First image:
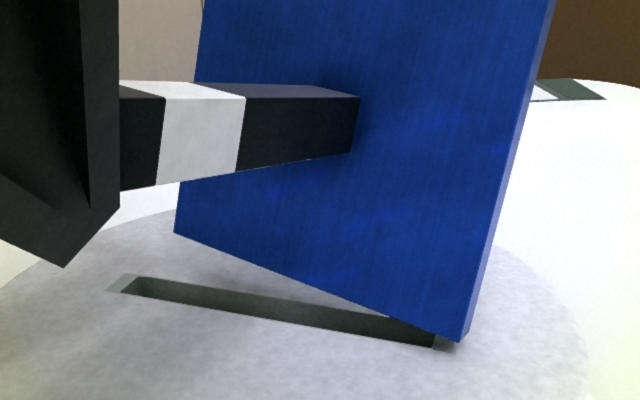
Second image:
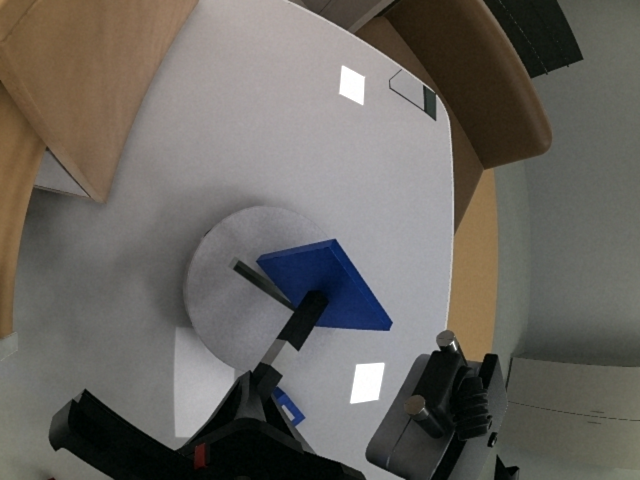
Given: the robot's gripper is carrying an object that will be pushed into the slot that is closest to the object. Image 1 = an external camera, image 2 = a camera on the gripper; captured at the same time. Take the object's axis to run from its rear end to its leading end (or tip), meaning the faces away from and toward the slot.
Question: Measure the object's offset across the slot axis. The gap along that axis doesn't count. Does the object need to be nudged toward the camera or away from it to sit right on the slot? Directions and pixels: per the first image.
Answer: Toward it

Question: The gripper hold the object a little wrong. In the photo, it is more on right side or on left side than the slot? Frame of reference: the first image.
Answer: Right side

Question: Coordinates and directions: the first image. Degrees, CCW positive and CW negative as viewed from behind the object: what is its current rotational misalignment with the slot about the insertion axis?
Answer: -11°

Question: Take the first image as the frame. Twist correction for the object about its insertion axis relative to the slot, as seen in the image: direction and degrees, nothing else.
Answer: counterclockwise 11°

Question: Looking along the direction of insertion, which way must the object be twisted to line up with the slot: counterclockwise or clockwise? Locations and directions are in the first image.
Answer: counterclockwise

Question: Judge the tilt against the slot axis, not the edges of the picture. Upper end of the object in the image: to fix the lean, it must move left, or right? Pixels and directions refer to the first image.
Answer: left

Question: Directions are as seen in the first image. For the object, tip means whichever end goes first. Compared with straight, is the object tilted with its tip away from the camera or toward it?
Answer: It's tilted with its tip toward the camera.

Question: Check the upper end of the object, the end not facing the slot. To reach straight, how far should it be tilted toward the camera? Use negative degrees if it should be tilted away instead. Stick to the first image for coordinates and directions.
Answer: 7°
